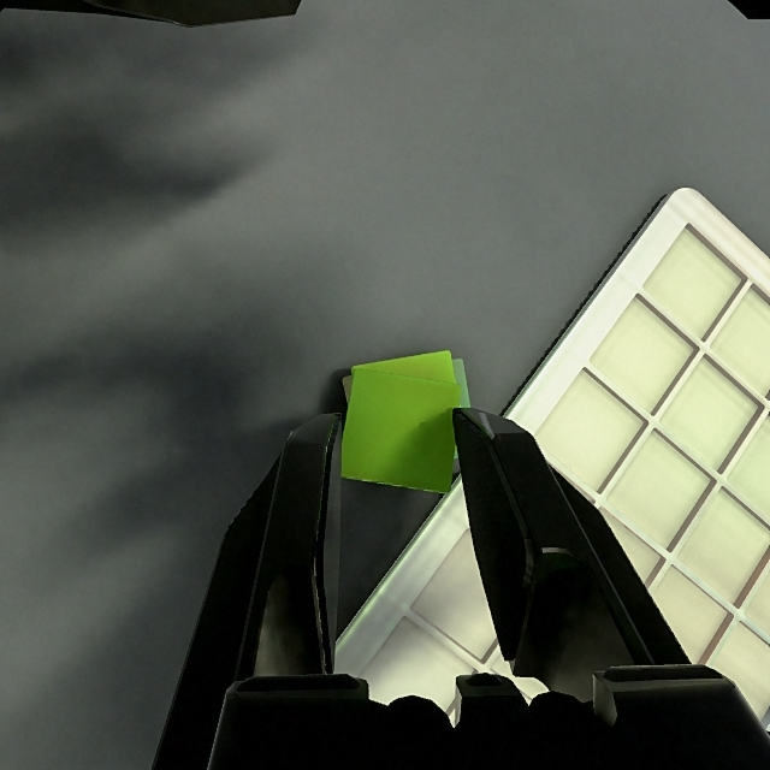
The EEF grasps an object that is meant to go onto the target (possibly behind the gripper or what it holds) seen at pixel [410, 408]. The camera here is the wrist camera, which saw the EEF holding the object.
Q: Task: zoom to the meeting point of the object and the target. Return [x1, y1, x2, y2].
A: [260, 320, 550, 610]
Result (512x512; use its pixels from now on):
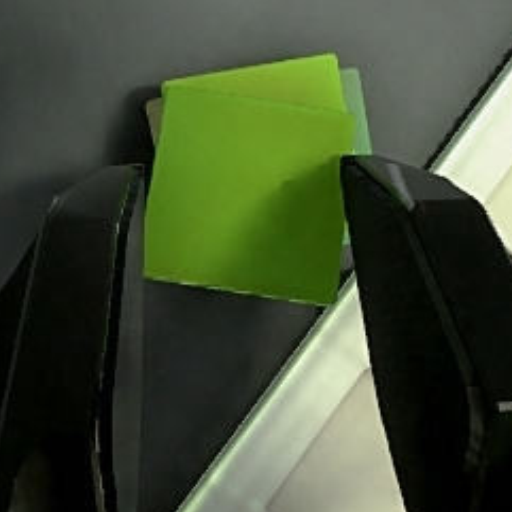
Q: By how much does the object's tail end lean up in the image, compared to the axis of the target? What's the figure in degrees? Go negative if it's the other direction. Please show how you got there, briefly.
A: Leading end at (247, 195)
10 mm back along its center line: (253, 177)
If it were straight, that would be at (262, 199)
The difference has a component of 21.8 px up in the image
At about 7.93 px/mm, that's 21.8 / 7.93 = 2.7 mm
Its tail end leans asin(2.7 / 10) = 16° that way, so its leading end points down in the image
Answer: 16
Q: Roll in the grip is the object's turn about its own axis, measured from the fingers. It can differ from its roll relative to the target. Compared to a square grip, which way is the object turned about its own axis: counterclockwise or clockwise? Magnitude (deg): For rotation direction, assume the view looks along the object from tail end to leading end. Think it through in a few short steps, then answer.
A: Across its leading end, its midline runs from (152, 180) to (342, 210)
Square in the fingers, that would run from (150, 196) to (343, 195)
So it's rolled about 9° clockwise
Answer: clockwise, 9°
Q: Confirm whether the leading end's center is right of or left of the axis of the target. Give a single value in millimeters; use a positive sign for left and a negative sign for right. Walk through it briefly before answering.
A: Leading end at (247, 195), target at (266, 155)
Gap along the axis ≈ 6.6 mm
Pushed straight on, it lands at (239, 193)
Its miss has a component of 27.4 px left
Scale that way ≈ 6.69 px/mm
Offset = 27.4 / 6.69 = 4.1 mm
Answer: 4.1
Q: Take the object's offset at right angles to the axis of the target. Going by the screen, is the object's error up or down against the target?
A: The error is down on the screen.
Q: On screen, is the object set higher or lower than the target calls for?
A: lower
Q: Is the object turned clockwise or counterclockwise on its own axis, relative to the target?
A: clockwise
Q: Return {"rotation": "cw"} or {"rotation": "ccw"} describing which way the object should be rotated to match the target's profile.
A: {"rotation": "ccw"}
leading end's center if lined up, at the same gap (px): (276, 155)
